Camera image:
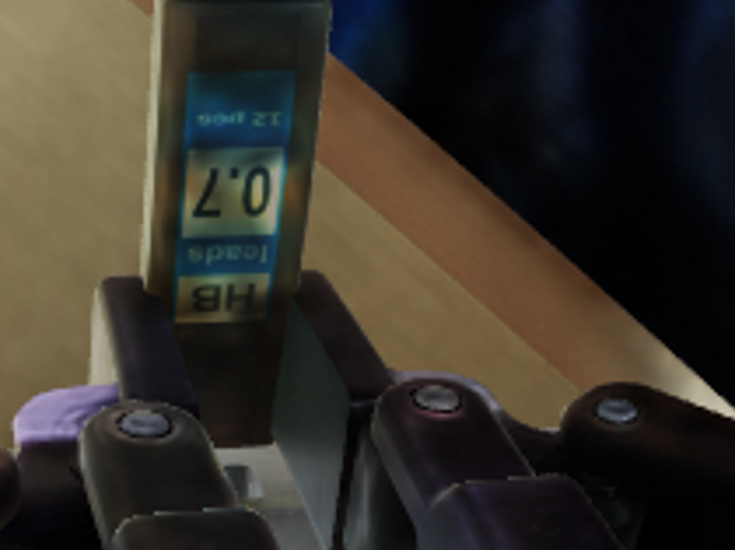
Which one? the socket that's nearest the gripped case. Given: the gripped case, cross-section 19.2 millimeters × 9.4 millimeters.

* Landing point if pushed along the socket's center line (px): (199, 482)
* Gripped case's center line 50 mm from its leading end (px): (234, 106)
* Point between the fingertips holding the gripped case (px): (207, 335)
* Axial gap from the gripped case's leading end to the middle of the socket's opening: 8 mm
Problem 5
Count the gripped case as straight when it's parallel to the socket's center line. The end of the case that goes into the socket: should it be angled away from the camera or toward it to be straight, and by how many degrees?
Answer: Toward the camera, 21°
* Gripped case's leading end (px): (202, 431)
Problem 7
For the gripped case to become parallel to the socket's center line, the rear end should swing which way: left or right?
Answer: Left
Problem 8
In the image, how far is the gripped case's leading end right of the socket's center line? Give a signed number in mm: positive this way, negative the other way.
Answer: 3
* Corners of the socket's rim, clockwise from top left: (88, 467), (248, 463), (266, 498), (95, 502)
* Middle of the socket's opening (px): (175, 483)
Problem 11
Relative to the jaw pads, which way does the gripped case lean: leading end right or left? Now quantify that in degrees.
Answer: 0 degrees
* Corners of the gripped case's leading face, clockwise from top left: (129, 412), (264, 406), (277, 450), (135, 457)
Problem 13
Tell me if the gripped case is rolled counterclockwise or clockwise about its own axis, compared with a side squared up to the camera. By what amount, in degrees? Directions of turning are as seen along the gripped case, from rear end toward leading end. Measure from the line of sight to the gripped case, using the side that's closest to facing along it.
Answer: Counterclockwise, 12 degrees
